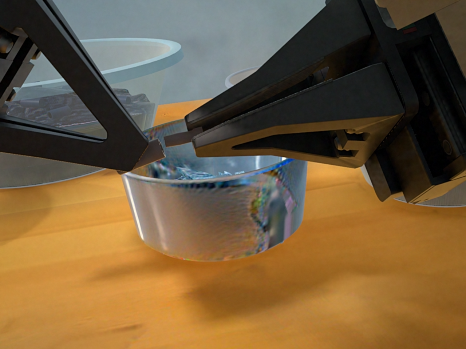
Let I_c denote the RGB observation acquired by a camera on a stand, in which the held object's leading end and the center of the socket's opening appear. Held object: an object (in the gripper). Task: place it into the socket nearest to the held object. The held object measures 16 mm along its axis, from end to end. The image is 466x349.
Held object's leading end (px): (164, 142)
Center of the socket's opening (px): (161, 147)
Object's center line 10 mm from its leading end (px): (188, 136)
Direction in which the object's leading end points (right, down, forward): [-0.97, 0.22, -0.11]
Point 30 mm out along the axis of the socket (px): (230, 121)
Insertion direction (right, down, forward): [-0.93, 0.36, -0.01]
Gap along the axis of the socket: 2 mm
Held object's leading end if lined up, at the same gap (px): (166, 145)
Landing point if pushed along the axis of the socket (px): (160, 143)
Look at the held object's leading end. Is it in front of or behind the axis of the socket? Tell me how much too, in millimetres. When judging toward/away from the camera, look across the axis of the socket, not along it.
Unclear from this view: probably between 14 mm in front and 4 mm behind. A closer look or another angle would help.
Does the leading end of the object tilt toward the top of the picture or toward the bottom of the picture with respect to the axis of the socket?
Up
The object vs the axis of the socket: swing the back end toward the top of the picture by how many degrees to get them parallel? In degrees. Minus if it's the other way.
9
